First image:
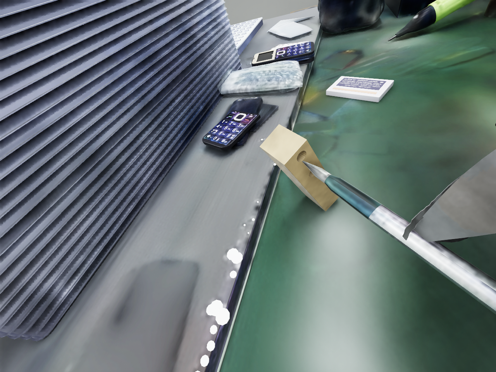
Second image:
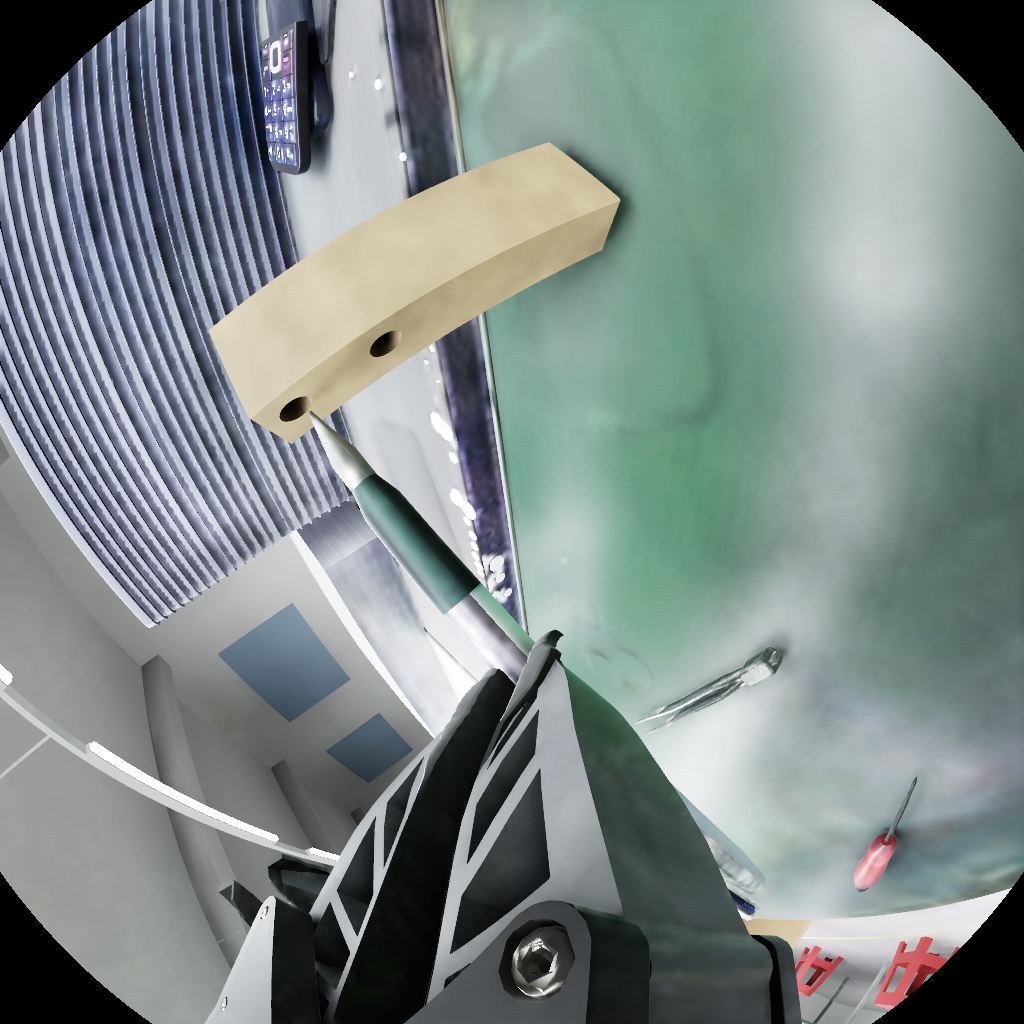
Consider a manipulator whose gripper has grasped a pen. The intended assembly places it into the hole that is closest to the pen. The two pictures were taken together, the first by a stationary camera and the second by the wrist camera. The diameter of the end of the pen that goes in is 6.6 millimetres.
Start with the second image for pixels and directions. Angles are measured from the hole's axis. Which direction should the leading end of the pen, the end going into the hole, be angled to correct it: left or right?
right

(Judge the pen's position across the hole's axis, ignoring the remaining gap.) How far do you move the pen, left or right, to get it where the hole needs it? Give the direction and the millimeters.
2 mm left

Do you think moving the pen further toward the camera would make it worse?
No

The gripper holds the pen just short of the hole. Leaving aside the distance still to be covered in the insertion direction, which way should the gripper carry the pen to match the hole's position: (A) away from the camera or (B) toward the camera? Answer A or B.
B
